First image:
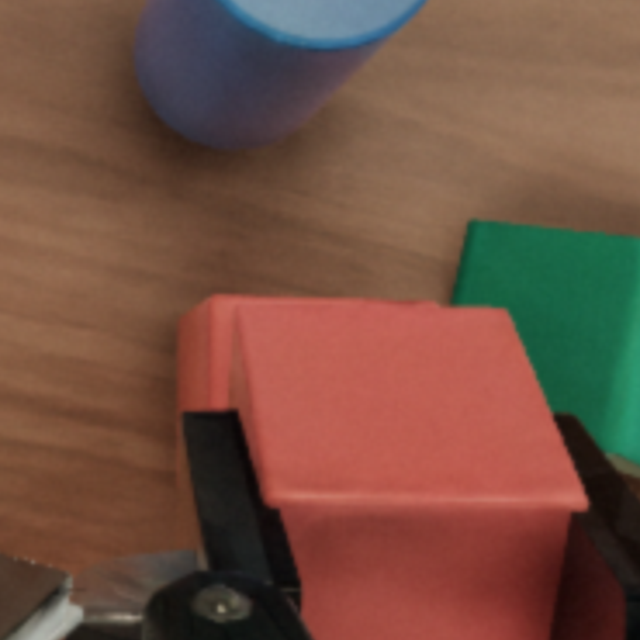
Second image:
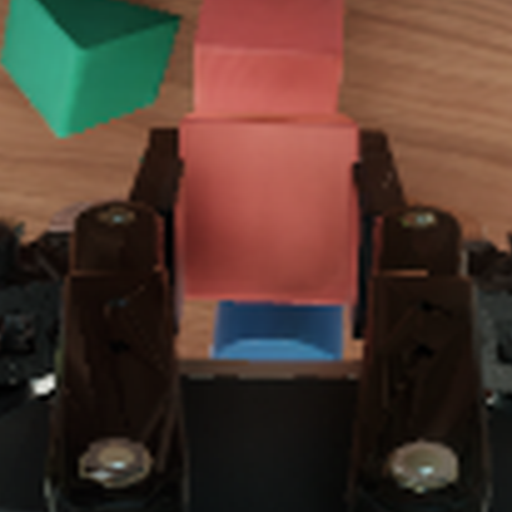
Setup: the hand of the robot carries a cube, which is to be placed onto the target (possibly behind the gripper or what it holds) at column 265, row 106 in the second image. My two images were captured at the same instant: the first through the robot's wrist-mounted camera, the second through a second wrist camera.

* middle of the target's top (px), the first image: (327, 418)
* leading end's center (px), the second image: (266, 190)
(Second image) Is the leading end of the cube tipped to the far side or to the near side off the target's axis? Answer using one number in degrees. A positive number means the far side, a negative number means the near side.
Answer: 41
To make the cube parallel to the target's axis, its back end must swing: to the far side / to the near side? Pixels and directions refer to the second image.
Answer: far side
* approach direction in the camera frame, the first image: [-0.04, 0.26, 0.97]
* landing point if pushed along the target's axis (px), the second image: (274, 105)
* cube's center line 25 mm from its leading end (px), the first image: (399, 585)
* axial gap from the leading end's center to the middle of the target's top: 2.3 cm
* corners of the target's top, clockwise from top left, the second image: (191, 45), (343, 55), (332, 161), (194, 151)
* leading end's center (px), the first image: (357, 414)
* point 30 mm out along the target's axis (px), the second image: (253, 218)
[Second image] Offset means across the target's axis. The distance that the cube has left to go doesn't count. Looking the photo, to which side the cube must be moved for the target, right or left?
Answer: Left
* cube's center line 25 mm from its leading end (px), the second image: (268, 211)
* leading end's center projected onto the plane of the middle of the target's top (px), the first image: (312, 420)
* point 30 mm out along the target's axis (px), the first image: (390, 410)
